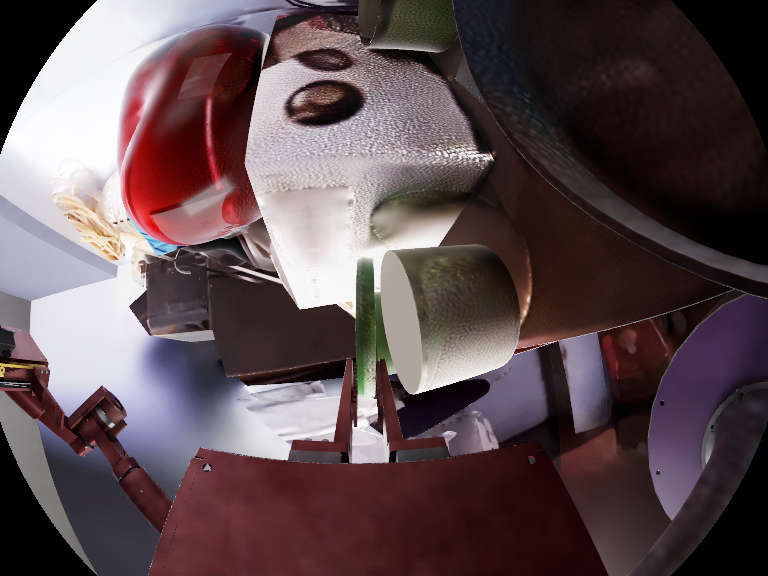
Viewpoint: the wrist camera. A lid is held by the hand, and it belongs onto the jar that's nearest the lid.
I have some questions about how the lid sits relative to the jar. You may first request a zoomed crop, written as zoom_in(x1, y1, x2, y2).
zoom_in(260, 180, 510, 430)
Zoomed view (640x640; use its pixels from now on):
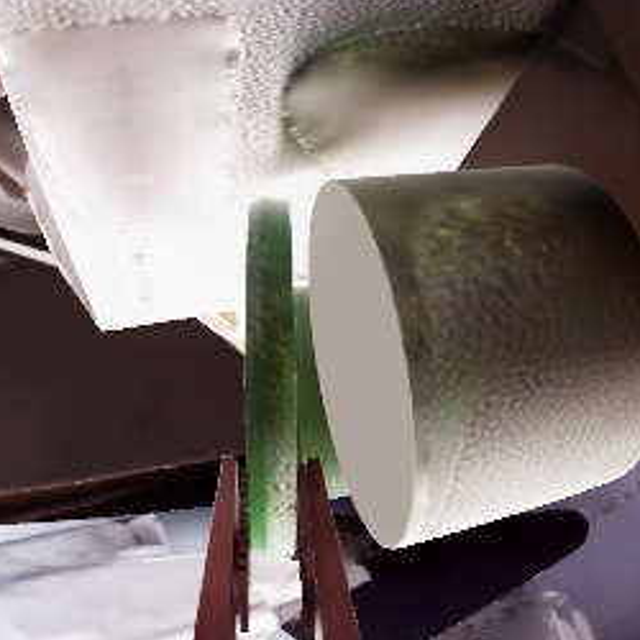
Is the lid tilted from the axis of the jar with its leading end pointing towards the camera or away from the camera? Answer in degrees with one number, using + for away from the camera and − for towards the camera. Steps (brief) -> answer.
If it were straight, the lid would be seen about 82° from end-on
It's seen about 89° from end-on
Its tail end leans 89 - 82 = 7° away from the camera, so its leading end points towards the camera
=> -7
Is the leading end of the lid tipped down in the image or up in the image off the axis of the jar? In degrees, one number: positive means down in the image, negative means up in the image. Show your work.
Leading end at [289, 378]
10 mm back along its center line: [260, 378]
If it were straight, that would be at [260, 382]
The difference has a component of 4.5 px up in the image
At about 2.97 px/mm, that's 4.5 / 2.97 = 1.5 mm
Its tail end leans asin(1.5 / 10) = 9° that way, so its leading end points down in the image
=> 9
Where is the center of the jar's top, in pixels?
[350, 366]
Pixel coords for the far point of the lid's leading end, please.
[286, 380]
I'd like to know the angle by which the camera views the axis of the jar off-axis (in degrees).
77°
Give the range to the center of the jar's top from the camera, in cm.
21.6 cm
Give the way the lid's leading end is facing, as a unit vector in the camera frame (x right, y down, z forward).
[1.00, -0.01, 0.07]
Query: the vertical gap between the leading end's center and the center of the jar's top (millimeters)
14.4 mm
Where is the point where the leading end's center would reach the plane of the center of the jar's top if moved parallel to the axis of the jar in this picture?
[331, 371]
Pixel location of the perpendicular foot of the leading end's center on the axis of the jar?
[303, 374]
